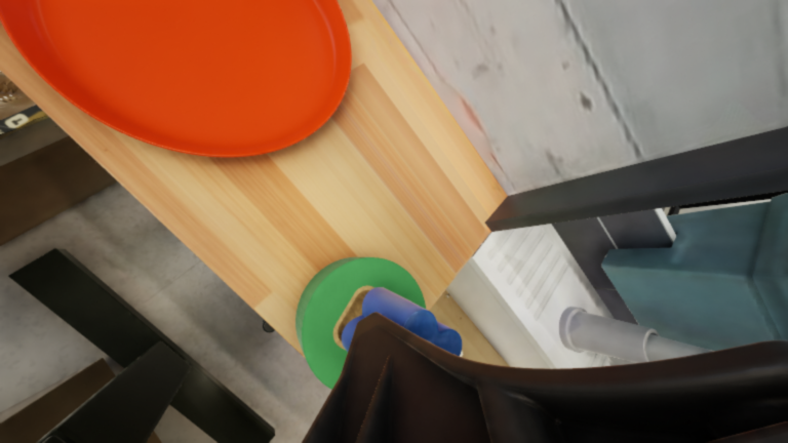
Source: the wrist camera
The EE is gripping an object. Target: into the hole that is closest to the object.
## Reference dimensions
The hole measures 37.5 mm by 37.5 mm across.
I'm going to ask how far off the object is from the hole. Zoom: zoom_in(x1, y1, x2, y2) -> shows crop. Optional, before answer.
zoom_in(270, 230, 470, 430)
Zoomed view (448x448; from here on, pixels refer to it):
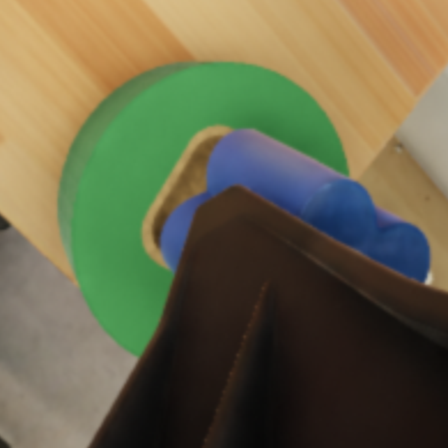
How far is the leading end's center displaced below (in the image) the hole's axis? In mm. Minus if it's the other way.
-7
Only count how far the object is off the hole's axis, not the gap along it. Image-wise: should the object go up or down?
Down
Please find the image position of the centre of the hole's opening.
(226, 211)
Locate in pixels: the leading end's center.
(247, 217)
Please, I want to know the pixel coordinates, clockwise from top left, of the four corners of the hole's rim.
(210, 123), (303, 184), (243, 299), (139, 241)
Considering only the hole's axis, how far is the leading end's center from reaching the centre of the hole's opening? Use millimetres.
36 mm
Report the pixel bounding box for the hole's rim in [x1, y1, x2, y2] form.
[139, 123, 303, 299]
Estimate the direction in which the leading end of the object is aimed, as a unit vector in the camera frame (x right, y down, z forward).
[-0.50, -0.03, 0.87]
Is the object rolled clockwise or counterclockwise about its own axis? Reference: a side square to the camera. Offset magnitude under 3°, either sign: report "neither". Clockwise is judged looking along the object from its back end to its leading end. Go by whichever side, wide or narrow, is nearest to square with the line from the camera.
counterclockwise
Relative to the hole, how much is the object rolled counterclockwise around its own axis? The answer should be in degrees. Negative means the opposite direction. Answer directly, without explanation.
-2
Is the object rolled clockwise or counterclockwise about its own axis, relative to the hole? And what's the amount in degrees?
clockwise, 2°
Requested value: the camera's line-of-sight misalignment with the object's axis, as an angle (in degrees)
35°
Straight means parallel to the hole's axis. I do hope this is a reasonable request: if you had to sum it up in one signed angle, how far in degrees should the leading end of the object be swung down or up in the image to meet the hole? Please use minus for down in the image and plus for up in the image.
-8°
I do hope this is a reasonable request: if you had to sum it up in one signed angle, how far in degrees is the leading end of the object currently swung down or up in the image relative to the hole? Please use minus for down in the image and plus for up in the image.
+8°
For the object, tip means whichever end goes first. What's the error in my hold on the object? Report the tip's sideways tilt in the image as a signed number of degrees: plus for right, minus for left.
-4°
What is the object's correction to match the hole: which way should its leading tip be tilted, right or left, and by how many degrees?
Right, 4 degrees
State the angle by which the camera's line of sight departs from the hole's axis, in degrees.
25°
